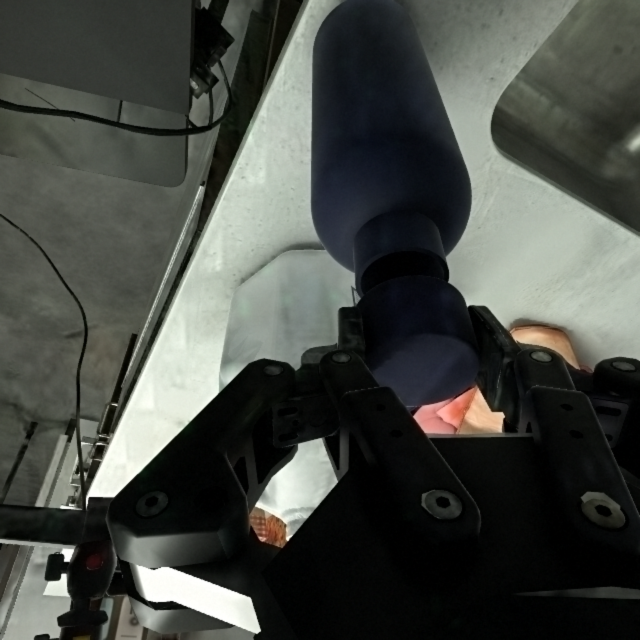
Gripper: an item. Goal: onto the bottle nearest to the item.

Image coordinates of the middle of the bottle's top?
[401, 281]

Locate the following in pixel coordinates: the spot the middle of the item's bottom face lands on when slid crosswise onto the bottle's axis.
[406, 309]

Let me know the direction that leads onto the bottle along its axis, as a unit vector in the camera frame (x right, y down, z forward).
[-0.01, -0.78, 0.63]

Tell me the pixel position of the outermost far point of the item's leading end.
[414, 350]

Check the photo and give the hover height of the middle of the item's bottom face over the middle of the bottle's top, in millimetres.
14.2 mm

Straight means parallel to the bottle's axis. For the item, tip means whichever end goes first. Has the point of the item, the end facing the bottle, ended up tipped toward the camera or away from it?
Away from it

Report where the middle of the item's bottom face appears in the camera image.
[408, 315]

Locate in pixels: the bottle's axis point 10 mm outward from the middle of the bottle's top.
[404, 300]

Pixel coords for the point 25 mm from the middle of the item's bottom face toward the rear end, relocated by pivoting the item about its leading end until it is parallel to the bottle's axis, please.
[417, 371]

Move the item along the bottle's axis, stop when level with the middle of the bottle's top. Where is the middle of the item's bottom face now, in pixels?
[404, 288]

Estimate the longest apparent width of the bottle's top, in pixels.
94 px

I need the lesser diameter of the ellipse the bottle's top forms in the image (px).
63 px

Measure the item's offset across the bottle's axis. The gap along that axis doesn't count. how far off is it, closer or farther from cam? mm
farther, 4.0 mm

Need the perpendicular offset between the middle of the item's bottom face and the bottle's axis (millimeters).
4.0 mm
